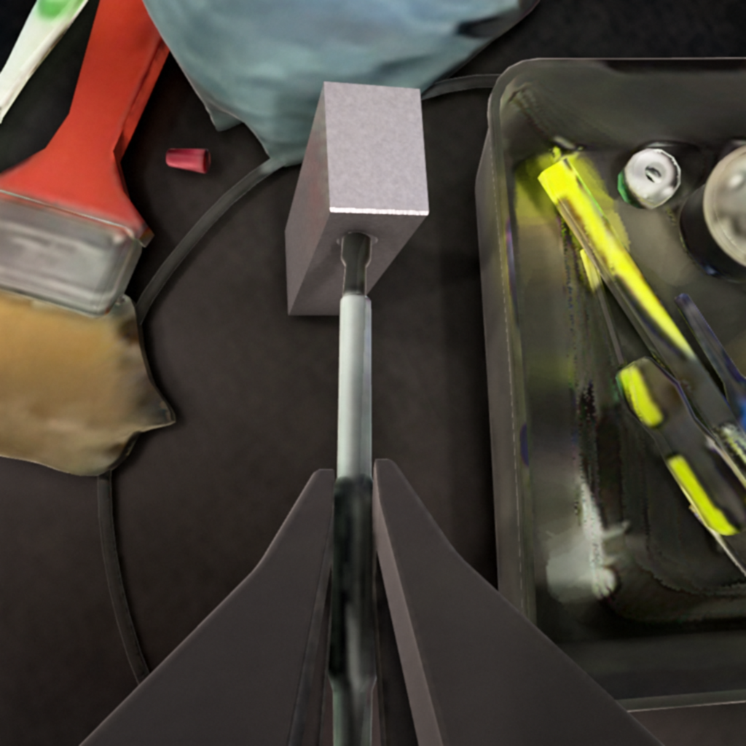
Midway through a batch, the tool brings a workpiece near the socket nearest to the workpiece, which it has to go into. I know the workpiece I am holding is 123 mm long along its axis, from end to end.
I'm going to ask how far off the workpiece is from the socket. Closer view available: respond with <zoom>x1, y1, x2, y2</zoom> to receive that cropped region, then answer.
<zoom>260, 180, 430, 350</zoom>
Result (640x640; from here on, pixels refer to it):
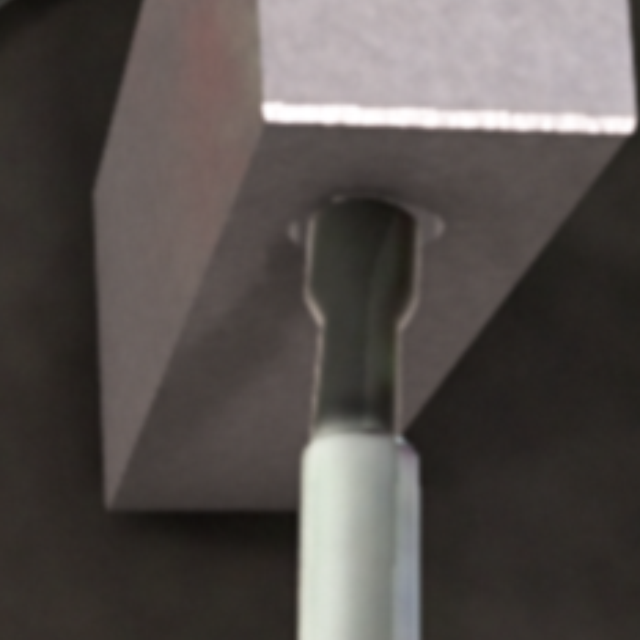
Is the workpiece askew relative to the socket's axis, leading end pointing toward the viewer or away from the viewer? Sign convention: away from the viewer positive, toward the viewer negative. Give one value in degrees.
12
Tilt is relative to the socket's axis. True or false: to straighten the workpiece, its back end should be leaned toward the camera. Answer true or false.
false
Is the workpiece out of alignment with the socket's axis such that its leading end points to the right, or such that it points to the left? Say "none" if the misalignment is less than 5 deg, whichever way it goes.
none
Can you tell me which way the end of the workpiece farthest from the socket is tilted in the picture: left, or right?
Left
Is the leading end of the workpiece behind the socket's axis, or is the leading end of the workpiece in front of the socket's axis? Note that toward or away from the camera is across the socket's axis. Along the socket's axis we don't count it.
In front
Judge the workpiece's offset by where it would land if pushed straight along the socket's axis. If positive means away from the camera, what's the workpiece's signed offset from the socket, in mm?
-4 mm
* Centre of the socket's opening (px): (366, 230)
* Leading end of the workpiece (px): (364, 218)
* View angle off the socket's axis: 70 deg
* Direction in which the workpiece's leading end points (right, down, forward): [0.00, -0.93, 0.36]
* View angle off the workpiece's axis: 58 deg
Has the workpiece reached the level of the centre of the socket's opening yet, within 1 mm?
Yes
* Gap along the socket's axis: 0.001 m
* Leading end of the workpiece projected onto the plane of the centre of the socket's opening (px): (363, 202)
